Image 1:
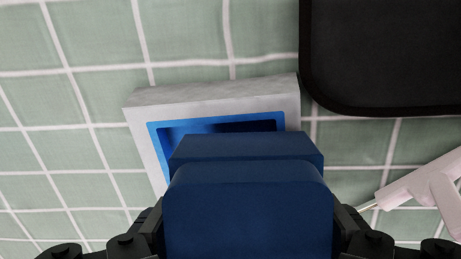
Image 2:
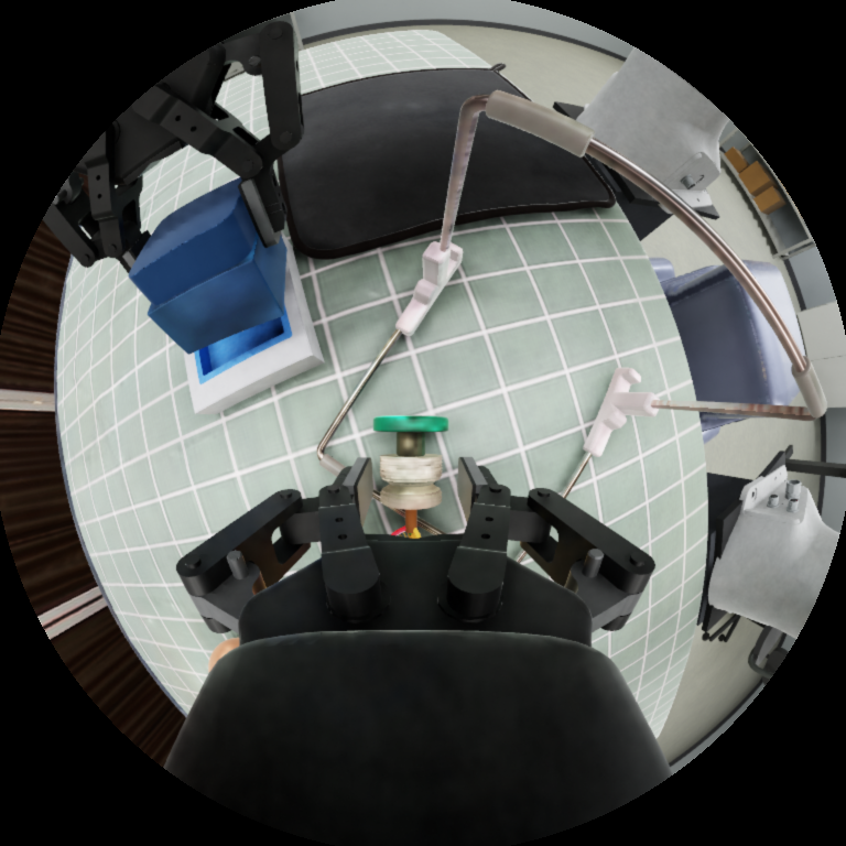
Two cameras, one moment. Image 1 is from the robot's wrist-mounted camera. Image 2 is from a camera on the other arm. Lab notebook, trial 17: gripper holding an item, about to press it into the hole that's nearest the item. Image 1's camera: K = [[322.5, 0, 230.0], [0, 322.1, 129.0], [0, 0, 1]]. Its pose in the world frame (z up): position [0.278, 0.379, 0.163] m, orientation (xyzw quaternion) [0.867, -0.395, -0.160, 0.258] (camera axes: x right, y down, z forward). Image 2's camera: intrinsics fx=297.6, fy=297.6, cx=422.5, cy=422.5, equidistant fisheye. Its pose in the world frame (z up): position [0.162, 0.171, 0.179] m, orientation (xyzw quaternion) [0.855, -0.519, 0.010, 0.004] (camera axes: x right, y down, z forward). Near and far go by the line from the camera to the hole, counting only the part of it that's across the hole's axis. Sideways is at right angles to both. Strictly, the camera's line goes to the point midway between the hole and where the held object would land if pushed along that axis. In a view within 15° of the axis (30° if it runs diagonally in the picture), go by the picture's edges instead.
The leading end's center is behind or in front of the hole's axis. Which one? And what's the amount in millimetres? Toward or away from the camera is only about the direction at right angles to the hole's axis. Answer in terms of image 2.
in front, 10 mm

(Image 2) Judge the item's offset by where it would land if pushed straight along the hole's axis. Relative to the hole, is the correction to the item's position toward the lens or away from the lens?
Away from the lens

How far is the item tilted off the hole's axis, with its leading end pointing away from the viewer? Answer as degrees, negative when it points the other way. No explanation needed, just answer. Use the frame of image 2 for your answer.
-13.3

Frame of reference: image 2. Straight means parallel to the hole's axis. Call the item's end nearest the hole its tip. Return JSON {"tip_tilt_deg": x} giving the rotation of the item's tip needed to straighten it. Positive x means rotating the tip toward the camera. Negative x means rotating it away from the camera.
{"tip_tilt_deg": -13.3}

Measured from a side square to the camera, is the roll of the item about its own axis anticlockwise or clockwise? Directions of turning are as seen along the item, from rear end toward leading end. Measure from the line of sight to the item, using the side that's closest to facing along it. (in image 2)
clockwise

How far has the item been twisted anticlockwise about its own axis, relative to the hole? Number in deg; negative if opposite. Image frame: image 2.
-5.1

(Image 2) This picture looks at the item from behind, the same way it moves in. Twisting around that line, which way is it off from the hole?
Clockwise.
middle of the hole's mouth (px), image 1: (223, 169)
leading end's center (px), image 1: (245, 188)
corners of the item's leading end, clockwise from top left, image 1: (183, 133), (305, 130), (303, 239), (191, 240)
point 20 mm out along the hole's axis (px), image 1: (220, 194)
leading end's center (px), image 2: (237, 296)
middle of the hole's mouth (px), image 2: (232, 311)
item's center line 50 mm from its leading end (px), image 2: (196, 232)
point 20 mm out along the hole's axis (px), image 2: (214, 300)
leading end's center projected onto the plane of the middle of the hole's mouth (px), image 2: (249, 304)
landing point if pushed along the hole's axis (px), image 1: (246, 170)

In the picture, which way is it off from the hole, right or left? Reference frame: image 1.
right

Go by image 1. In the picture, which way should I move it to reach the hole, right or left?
left
